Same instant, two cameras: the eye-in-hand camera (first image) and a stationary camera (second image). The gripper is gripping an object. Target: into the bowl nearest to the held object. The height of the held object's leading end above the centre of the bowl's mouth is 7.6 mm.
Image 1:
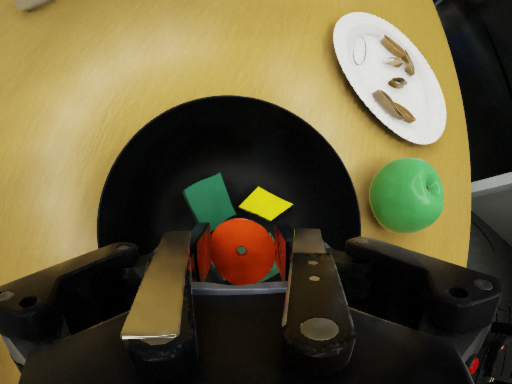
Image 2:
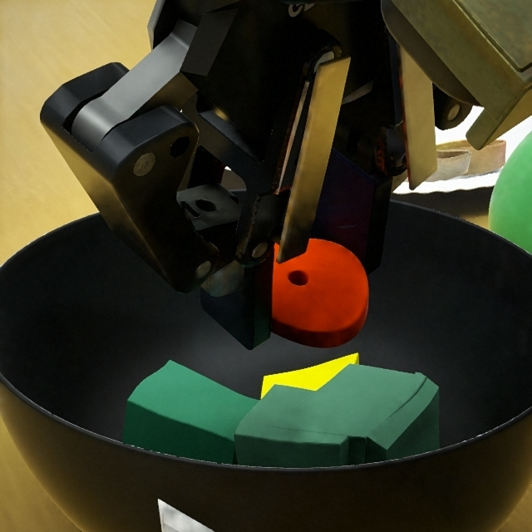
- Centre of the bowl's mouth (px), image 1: (242, 225)
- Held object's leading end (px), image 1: (242, 251)
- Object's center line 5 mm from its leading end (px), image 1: (242, 254)
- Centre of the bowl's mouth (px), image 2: (276, 306)
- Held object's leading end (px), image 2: (306, 302)
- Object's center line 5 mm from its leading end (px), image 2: (306, 289)
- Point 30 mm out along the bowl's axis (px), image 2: (278, 209)
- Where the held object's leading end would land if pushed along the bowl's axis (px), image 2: (305, 326)
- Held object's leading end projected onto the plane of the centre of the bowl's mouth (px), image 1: (240, 250)

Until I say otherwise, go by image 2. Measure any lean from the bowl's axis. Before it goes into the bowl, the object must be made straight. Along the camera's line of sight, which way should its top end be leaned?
Away from the camera

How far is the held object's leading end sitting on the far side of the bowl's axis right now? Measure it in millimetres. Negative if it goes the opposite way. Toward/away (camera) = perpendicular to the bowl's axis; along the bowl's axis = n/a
-12

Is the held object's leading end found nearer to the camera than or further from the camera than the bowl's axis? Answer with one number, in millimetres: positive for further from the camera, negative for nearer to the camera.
-12

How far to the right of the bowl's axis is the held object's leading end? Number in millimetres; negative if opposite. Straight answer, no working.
8

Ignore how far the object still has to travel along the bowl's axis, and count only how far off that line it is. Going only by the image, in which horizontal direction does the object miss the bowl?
Rightward

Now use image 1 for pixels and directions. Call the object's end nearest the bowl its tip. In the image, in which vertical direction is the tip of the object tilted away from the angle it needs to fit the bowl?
Up
